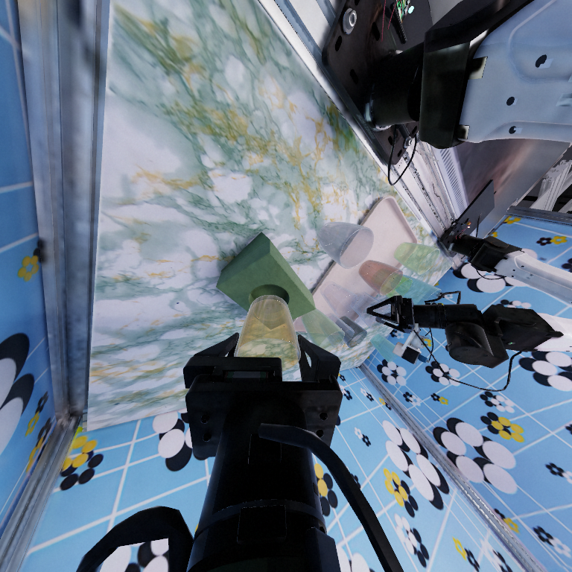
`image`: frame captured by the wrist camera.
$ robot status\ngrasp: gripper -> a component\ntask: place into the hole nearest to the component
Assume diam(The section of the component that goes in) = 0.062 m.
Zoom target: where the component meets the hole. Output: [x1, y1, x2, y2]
[190, 240, 330, 380]
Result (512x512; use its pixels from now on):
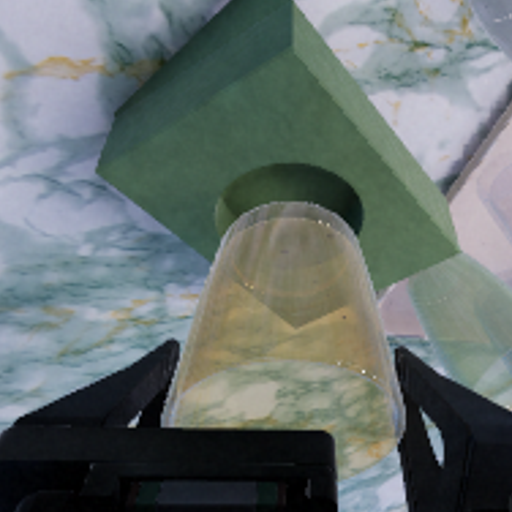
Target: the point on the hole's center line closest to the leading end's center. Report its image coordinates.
[289, 261]
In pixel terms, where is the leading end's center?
[290, 250]
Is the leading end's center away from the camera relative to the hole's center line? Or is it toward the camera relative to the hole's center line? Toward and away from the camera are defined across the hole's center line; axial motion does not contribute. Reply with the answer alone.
toward
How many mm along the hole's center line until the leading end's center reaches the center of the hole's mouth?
24.2 mm
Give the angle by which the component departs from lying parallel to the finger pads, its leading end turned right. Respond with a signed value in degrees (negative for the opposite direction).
-1.2
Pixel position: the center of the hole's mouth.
[290, 219]
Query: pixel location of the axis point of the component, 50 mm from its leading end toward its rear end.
[288, 353]
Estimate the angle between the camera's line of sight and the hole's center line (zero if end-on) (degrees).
44.8°
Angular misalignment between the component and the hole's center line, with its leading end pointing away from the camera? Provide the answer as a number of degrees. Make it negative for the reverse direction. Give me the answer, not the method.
3.1
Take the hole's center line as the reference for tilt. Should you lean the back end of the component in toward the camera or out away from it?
away
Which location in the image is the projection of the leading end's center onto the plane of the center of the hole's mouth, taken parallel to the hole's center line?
[290, 209]
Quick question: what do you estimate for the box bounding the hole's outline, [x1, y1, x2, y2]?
[214, 162, 363, 268]
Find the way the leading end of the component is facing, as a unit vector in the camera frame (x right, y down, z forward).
[-0.07, -0.60, 0.80]
